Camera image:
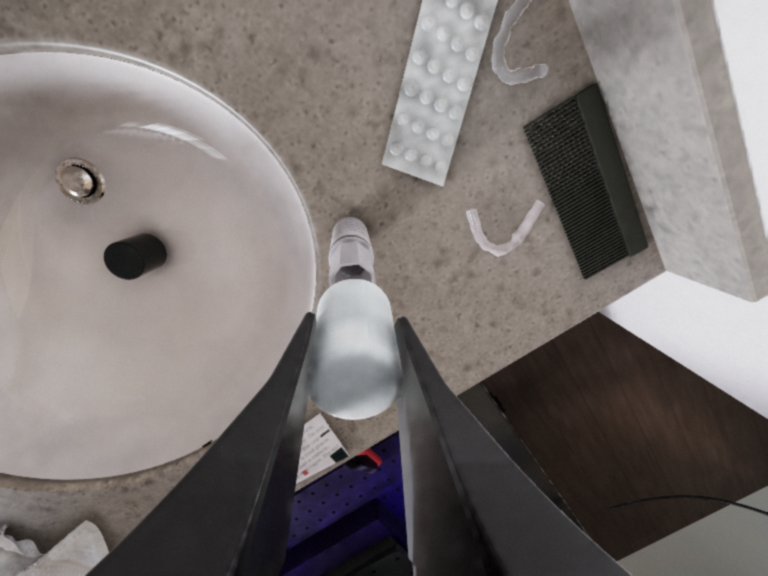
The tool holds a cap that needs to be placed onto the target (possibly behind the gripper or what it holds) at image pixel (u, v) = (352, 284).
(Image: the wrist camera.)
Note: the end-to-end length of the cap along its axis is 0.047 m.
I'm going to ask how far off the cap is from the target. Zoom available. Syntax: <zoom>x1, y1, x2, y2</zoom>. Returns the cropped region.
<zoom>230, 230, 440, 440</zoom>
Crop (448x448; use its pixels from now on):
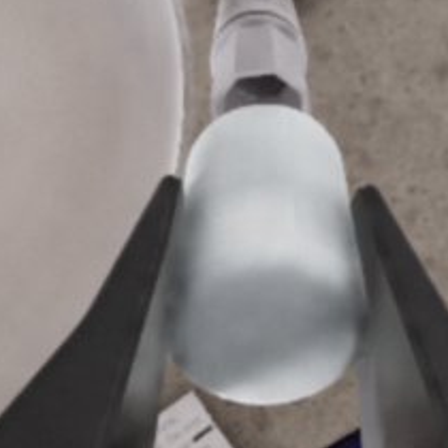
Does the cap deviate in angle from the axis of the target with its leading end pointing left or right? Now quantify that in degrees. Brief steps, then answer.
Leading end at [265, 168]
30 mm back along its center line: [266, 264]
If it were straight, that would be at [269, 245]
The difference has a component of 3.6 px left
At about 6.29 px/mm, that's 3.6 / 6.29 = 0.6 mm
Its rear end leans asin(0.6 / 30) = 1° that way, so its leading end points right
Answer: 1 degree right
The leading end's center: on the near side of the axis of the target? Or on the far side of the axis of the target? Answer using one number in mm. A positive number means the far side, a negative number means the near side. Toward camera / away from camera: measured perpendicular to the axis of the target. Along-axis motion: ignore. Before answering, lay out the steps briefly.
Leading end at [265, 168], target at [261, 116]
Gap along the axis ≈ 32.2 mm
Pushed straight on, it lands at [262, 113]
Its miss has a component of 3.5 px to the near side
Scale that way ≈ 4.03 px/mm
Offset = 3.5 / 4.03 = 0.9 mm
Answer: -0.9
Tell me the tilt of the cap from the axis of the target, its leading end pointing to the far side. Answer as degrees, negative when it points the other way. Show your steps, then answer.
If it were straight, the cap would be seen about 24° from end-on
It's seen about 31° from end-on
Its rear end leans 31 - 24 = 7° to the far side, so its leading end points to the near side
Answer: -7
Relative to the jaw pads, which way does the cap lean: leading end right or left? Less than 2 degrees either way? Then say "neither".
neither
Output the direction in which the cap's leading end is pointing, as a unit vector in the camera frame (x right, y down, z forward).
[-0.08, -0.46, 0.89]
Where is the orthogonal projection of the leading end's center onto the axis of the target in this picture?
[264, 173]
